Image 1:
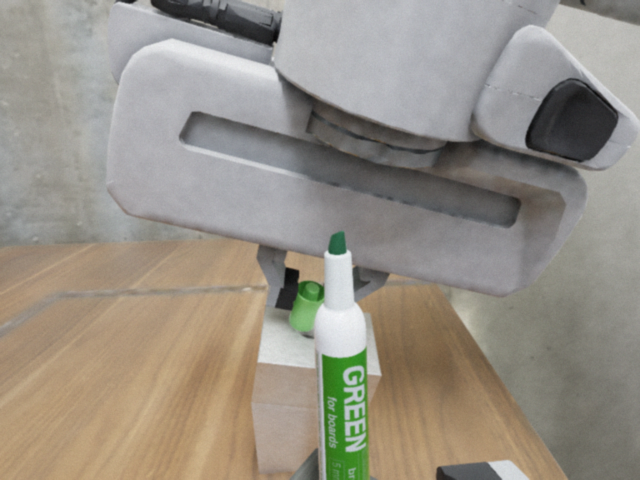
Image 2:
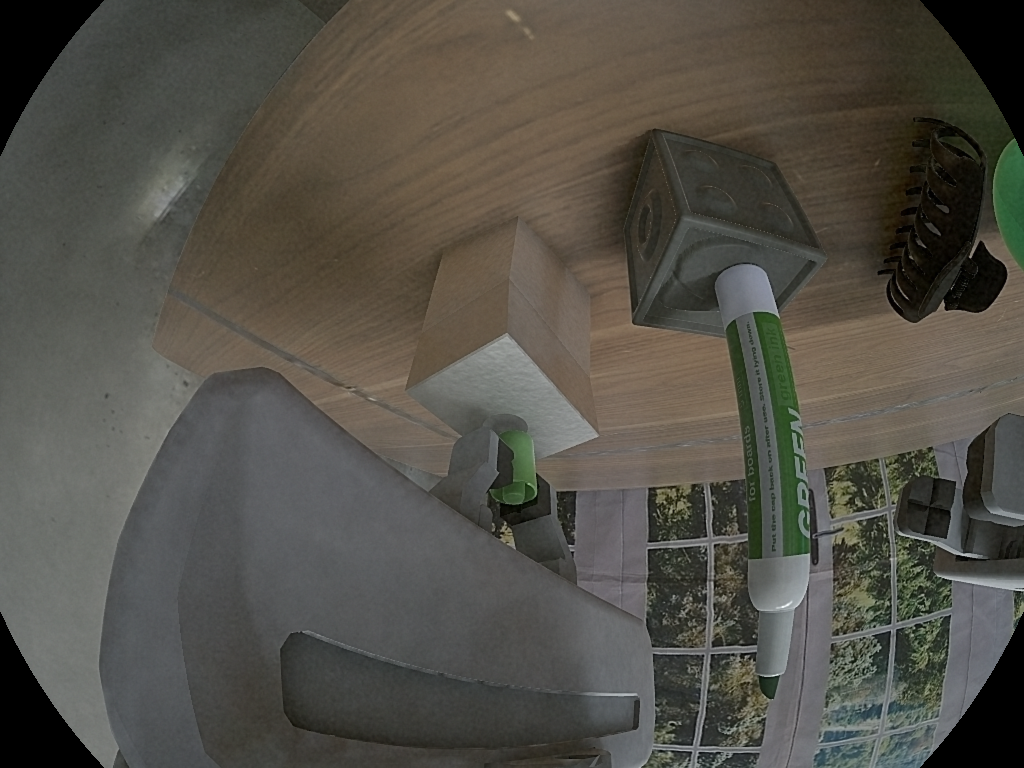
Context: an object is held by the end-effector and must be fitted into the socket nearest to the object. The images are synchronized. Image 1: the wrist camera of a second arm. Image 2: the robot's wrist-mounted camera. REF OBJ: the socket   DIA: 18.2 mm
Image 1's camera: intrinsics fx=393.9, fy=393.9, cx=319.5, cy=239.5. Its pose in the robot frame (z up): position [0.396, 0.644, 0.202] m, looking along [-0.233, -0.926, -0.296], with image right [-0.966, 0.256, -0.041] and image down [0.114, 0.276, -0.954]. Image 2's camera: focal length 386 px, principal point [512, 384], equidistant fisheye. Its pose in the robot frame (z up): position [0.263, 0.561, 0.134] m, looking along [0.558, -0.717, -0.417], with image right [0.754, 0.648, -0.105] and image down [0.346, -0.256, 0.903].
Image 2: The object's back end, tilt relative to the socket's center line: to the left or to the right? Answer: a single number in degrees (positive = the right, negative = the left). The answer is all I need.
0
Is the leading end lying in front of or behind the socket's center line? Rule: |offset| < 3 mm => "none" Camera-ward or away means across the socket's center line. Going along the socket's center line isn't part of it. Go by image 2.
behind
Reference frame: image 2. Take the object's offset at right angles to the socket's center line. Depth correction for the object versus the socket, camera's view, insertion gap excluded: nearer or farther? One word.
nearer
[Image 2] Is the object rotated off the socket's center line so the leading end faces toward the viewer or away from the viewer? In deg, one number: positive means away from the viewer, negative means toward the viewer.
+4
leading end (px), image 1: [302, 321]
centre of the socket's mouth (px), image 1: [310, 326]
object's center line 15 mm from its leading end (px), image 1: [307, 303]
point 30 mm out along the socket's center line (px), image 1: [320, 287]
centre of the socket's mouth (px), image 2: [505, 428]
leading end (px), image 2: [514, 442]
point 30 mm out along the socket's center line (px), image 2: [503, 494]
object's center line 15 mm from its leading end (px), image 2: [513, 472]
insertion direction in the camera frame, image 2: [0.01, -0.72, 0.70]
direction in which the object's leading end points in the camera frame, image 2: [0.01, -0.67, 0.74]
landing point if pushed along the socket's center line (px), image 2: [514, 434]
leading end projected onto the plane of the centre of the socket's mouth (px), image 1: [301, 326]
